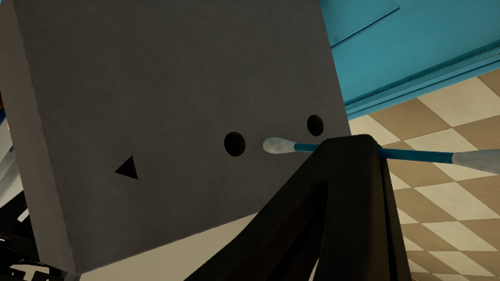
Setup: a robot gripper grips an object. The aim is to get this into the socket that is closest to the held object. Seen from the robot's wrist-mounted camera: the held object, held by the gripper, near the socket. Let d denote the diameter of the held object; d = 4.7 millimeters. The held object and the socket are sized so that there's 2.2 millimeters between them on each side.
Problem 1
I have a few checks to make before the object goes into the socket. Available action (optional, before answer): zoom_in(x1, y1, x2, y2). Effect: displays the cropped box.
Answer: zoom_in(160, 30, 360, 230)
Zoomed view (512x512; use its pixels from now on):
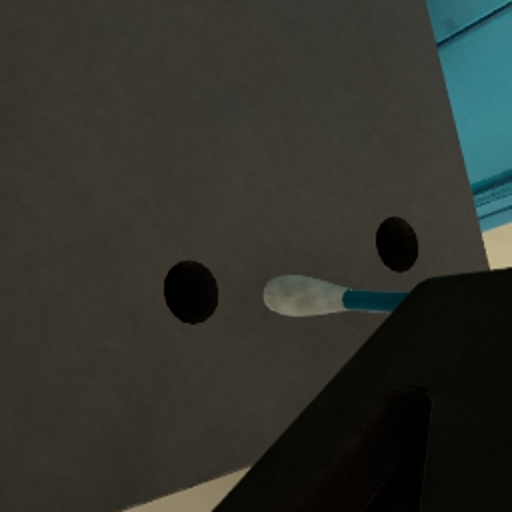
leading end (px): [269, 293]
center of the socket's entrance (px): [191, 292]
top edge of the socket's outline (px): [184, 260]
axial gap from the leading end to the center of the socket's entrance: 26.8 mm
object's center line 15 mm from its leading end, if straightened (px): [350, 275]
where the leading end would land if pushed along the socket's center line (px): [154, 319]
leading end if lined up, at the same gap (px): [309, 263]
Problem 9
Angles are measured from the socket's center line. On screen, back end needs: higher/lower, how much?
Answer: Higher, 10°
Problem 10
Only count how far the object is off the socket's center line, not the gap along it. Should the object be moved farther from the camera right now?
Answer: Yes
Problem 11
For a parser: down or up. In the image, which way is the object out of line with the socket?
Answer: down
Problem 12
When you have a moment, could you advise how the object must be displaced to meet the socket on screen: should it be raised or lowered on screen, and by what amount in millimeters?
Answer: Raised, 2.5 mm
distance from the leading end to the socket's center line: 7.5 mm
